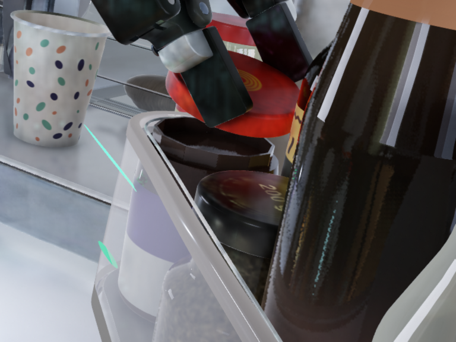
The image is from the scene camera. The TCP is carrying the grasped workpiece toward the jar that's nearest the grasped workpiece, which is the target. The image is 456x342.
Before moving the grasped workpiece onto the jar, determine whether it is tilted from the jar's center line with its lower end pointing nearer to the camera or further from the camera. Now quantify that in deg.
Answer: Further, 12.7 degrees
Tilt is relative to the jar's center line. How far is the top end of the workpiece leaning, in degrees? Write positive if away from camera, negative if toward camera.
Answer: -12.7°
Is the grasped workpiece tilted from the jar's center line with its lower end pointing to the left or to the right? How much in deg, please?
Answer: Left, 5.9 degrees
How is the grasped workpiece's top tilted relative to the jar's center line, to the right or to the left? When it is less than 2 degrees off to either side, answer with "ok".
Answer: Right
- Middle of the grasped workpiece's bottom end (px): [232, 100]
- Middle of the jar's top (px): [215, 134]
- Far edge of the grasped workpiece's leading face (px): [239, 73]
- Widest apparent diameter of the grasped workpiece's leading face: 139 px
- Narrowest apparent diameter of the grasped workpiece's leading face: 59 px
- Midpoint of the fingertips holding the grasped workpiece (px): [272, 108]
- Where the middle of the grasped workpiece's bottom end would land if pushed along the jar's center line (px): [224, 137]
